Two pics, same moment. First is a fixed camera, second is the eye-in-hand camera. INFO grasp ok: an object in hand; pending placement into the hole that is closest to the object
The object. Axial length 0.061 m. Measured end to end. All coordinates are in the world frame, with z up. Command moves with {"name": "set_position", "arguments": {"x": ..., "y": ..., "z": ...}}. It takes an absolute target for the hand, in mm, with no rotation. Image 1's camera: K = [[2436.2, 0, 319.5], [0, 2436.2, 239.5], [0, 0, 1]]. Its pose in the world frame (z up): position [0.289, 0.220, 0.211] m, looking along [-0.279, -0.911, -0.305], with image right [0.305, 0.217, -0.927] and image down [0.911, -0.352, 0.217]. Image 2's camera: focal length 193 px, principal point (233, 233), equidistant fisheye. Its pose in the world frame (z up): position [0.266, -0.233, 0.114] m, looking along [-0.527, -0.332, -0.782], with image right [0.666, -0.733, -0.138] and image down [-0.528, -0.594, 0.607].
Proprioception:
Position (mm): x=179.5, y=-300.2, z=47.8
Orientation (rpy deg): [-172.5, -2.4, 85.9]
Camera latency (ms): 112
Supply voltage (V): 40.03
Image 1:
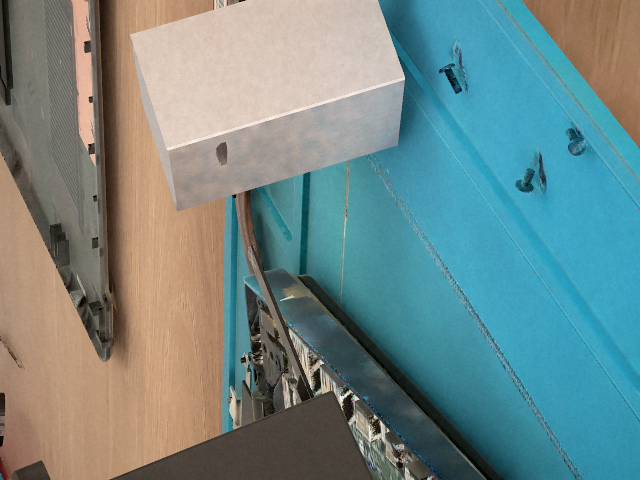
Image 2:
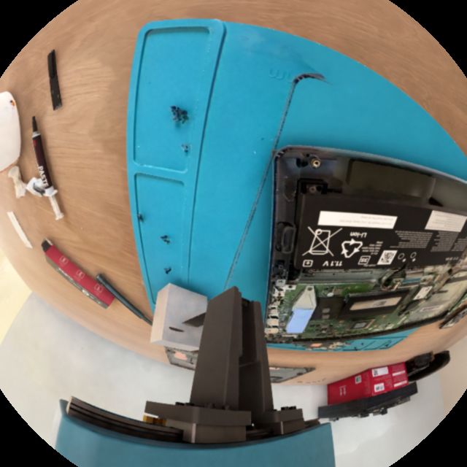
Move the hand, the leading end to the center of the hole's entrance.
{"name": "set_position", "arguments": {"x": 154.4, "y": -301.7, "z": 46.6}}
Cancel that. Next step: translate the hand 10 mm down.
{"name": "set_position", "arguments": {"x": 179.5, "y": -300.2, "z": 37.8}}
